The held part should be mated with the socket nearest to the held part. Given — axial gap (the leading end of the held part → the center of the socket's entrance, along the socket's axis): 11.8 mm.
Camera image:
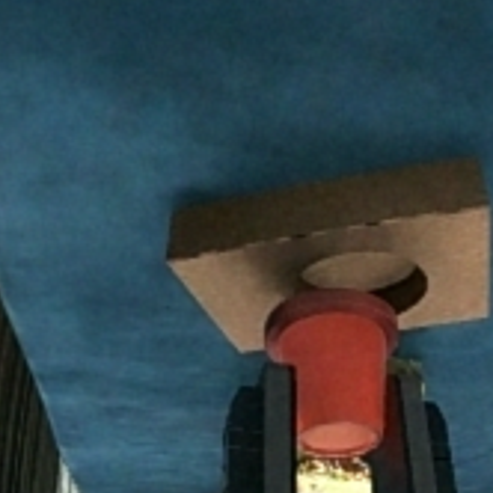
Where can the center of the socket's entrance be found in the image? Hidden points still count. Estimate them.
[360, 291]

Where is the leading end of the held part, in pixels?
[330, 327]

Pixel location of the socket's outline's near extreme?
[359, 252]

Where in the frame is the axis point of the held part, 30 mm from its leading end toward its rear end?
[338, 438]

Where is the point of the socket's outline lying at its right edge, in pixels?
[428, 286]

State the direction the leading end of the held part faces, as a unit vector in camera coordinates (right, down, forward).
[-0.06, -0.85, 0.52]

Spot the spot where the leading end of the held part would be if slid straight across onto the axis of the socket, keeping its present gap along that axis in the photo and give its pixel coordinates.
[363, 330]

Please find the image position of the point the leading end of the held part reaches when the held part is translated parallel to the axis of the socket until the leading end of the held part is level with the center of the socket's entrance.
[328, 286]

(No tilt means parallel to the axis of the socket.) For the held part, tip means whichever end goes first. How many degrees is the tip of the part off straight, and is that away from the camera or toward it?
6°, away from the camera

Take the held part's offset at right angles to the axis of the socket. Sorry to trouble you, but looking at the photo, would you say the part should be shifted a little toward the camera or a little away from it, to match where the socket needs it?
away

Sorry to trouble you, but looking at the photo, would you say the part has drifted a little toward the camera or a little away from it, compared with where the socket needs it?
toward
